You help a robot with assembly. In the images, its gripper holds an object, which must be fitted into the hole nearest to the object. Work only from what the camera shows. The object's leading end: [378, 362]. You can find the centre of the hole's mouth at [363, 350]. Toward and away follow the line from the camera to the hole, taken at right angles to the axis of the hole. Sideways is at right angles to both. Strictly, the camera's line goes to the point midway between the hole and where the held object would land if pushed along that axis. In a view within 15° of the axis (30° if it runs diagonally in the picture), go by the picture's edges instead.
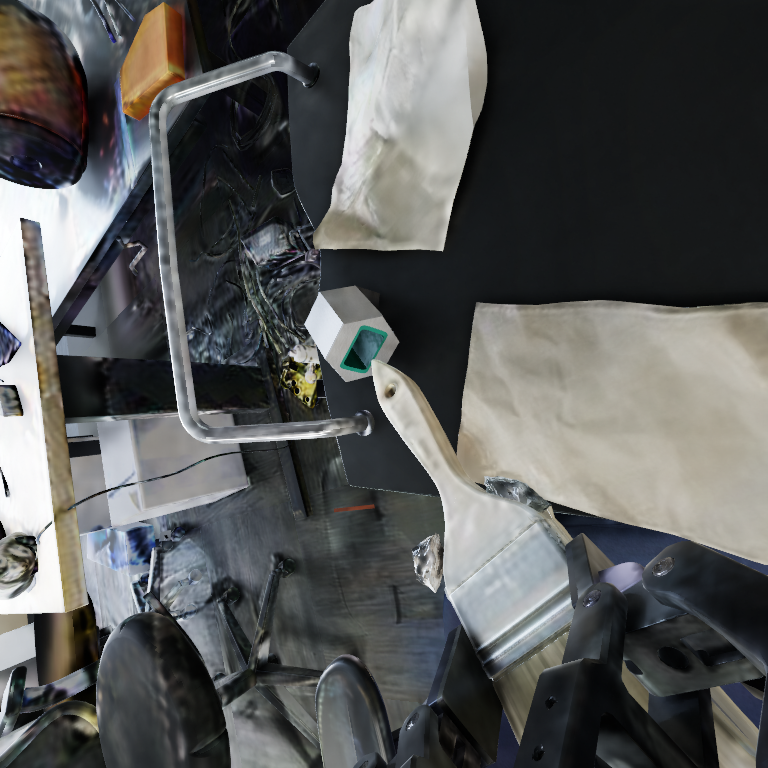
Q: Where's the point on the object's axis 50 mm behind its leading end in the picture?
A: [414, 419]
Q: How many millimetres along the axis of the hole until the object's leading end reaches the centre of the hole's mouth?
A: 12.1 mm
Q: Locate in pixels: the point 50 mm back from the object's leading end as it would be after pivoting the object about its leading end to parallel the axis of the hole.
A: [418, 415]
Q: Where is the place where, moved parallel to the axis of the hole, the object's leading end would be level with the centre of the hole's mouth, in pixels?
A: [370, 352]
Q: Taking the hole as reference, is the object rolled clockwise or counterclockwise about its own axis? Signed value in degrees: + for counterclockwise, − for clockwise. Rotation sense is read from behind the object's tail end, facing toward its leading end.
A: -10
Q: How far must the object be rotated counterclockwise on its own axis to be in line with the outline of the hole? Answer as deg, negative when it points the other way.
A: 10
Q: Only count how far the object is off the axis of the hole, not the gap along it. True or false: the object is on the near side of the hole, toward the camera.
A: False
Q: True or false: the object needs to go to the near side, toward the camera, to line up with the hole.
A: True
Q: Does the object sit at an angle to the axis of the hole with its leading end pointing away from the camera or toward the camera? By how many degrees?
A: toward, 1°
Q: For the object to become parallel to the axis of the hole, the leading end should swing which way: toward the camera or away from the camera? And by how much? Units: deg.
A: away, 1°
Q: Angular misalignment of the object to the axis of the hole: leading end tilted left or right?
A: right
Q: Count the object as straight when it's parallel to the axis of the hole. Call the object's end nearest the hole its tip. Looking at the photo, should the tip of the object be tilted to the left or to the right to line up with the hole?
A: To the left.
